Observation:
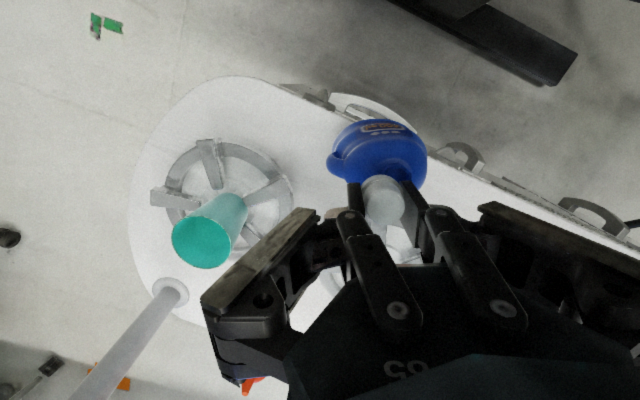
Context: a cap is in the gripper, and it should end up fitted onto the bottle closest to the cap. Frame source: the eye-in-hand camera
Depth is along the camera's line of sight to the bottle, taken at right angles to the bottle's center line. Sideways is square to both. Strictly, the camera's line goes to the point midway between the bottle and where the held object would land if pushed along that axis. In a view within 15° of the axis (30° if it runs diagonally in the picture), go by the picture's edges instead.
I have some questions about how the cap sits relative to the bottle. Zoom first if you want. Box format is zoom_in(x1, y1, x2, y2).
zoom_in(320, 130, 450, 260)
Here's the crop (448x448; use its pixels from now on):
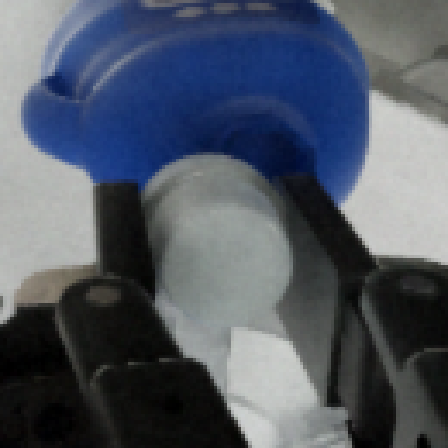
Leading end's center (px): (205,226)
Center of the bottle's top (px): (261,178)
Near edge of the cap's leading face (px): (171,161)
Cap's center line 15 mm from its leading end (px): (217,251)
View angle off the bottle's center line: 21°
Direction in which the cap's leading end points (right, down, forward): [0.06, -0.26, 0.96]
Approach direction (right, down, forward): [0.05, -0.36, 0.93]
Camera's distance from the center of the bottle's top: 18.2 cm
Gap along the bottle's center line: 9.0 mm
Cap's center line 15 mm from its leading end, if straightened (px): (218,260)
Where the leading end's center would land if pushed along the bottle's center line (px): (198,208)
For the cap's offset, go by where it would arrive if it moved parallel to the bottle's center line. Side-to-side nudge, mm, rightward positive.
12.0 mm
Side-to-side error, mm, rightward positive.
-12.0 mm
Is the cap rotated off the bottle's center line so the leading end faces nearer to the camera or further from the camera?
Further
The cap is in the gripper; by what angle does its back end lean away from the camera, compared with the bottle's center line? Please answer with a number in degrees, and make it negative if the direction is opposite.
-6
